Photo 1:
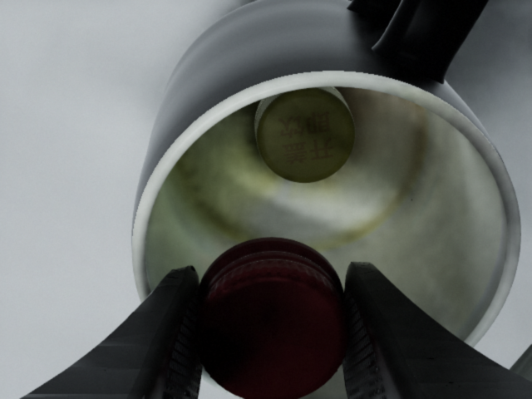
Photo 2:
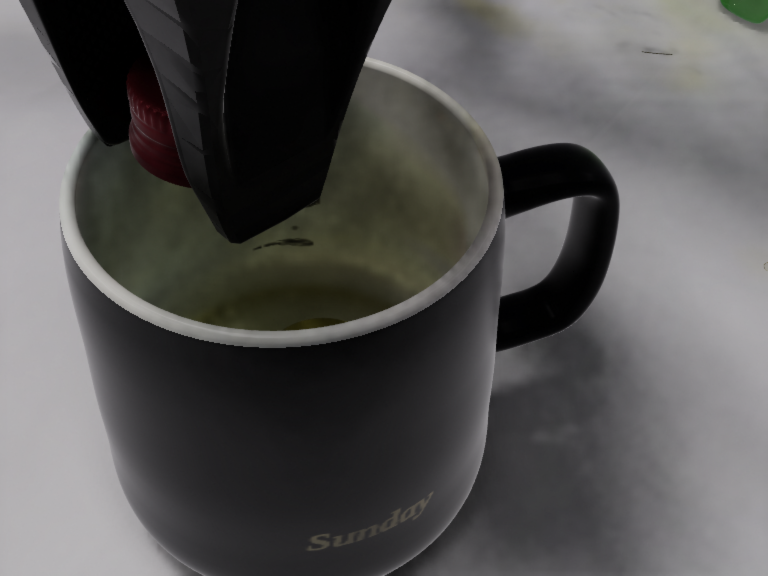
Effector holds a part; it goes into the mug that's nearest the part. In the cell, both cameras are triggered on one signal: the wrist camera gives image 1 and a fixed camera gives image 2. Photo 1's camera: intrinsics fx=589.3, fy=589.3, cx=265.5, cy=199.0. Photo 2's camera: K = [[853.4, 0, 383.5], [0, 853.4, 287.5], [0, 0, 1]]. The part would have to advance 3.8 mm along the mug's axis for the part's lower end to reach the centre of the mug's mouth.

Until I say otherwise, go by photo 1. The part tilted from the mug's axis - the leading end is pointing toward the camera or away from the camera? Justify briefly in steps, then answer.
Leading end at x=270, y=305
10 mm back along its center line: x=272, y=331
If it were straight, that would be at x=271, y=335
The difference has a component of 3.8 px toward the camera
At about 4.28 px/mm, that's 3.8 / 4.28 = 0.9 mm
Its tail end leans asin(0.9 / 10) = 5° that way, so its leading end points away from the camera
Answer: away
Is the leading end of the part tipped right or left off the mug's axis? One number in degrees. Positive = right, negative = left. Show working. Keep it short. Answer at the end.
Leading end at x=270, y=305
10 mm back along its center line: x=272, y=331
If it were straight, that would be at x=271, y=335
The difference has a component of 1.1 px right
At about 5.24 px/mm, that's 1.1 / 5.24 = 0.2 mm
Its tail end leans asin(0.2 / 10) = 1° that way, so its leading end points left
Answer: -1
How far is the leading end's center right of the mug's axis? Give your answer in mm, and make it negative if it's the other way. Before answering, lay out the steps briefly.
Leading end at x=270, y=305, mug at x=326, y=266
Gap along the axis ≈ 3.8 mm
Pushed straight in, it lands at x=270, y=295
Its miss has a component of 59.7 px left
Scale that way ≈ 4.77 px/mm
Offset = 59.7 / 4.77 = 12.5 mm
Answer: -12.5
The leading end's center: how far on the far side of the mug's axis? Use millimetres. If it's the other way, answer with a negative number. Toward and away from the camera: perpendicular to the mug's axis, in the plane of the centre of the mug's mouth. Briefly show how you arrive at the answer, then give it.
Photo 1: leading end at x=270, y=305, mug at x=326, y=266
Photo 2: leading end at x=215, y=137, mug at x=285, y=169
Let g be the gap along the axis, d the offset away from photo 1's camera, and s the offset to the right in photo 1
s ≈ -12.5 mm
In photo 1 it looks 5.5 mm out along the axis: 0.53 g + 0.85 d + 0.08 s = 5.5
In photo 2 it looks 6.5 mm out along the axis: 0.76 g - 0.44 d - 0.48 s = 6.5
Solving: g = 3.7 mm, d = 5.3 mm
Answer: +5.3
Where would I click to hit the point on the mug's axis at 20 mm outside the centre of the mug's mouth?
x=339, y=325
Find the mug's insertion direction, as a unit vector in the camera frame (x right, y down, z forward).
[-0.01, -0.42, 0.91]
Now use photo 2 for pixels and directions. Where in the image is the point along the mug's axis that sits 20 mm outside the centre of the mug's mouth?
x=279, y=77
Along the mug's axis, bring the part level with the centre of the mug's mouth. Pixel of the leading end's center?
x=218, y=153
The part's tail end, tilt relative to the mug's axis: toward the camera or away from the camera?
away
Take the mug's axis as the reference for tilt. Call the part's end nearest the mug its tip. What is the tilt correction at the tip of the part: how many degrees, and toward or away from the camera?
2° away from the camera
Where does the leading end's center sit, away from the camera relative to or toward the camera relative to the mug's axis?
away
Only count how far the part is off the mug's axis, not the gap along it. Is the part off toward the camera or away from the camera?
away from the camera
